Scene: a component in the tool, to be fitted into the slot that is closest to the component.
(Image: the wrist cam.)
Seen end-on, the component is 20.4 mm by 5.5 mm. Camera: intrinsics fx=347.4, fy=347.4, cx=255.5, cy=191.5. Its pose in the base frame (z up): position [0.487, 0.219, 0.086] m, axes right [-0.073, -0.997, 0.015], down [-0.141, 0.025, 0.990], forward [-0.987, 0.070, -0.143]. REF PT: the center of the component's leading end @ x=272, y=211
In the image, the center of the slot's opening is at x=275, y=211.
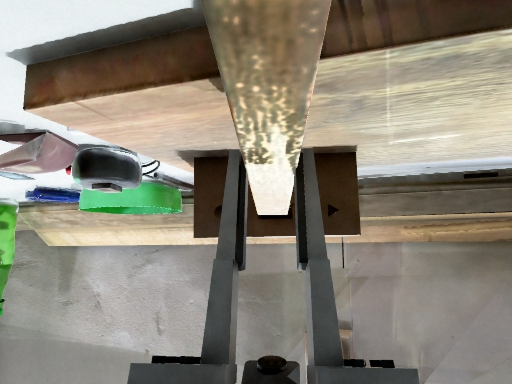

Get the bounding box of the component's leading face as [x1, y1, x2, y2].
[257, 207, 287, 215]
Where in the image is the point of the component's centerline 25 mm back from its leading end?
x=272, y=203
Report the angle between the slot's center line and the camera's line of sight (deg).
5
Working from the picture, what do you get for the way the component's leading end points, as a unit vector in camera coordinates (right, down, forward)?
[0.05, 0.24, 0.97]
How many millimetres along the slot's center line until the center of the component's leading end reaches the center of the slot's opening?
Hard to tell when looking along the axis: roughly 0 to 15 mm. A side view would settle it.
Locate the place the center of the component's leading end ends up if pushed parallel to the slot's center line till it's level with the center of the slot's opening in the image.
x=272, y=211
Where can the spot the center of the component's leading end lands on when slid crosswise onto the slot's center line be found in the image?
x=275, y=210
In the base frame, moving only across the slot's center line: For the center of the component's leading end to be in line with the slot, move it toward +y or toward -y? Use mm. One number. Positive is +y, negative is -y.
-2.3
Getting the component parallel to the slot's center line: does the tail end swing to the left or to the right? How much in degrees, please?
1 deg left
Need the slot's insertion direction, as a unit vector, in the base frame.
[-1.00, 0.00, 0.00]
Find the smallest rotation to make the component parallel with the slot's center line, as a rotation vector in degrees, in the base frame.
[0, -6, 1]
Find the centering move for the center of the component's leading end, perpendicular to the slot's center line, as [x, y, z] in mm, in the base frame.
[0.0, -2.3, -0.1]
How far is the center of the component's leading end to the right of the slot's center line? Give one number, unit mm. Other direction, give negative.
-2.3
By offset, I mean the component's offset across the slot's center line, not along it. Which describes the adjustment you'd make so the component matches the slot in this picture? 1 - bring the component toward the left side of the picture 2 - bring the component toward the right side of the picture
2
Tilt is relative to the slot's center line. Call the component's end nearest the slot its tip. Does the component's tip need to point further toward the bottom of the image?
No
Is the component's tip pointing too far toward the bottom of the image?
Yes
